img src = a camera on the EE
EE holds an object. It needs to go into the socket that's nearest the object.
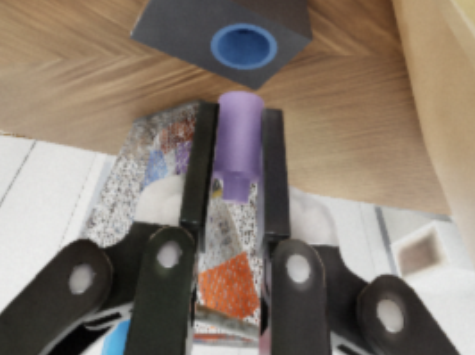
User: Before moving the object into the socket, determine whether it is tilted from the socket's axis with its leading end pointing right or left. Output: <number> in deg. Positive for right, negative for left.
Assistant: 1
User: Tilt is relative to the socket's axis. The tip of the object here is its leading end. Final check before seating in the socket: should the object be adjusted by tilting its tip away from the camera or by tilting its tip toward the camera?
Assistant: It should be adjusted by tilting its tip 11° away from the camera.
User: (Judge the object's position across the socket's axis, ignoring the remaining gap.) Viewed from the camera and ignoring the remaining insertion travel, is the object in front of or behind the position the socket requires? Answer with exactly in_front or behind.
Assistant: behind
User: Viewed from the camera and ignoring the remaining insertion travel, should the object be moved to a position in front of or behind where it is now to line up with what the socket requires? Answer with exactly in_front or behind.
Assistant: in_front
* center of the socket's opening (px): (243, 48)
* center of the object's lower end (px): (241, 100)
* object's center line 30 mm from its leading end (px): (235, 191)
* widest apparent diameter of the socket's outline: 53 px
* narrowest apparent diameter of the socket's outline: 36 px
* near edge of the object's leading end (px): (241, 90)
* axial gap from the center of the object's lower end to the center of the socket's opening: 24.4 mm
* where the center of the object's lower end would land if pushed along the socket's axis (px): (243, 51)
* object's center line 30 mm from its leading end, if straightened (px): (237, 185)
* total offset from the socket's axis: 2.0 mm
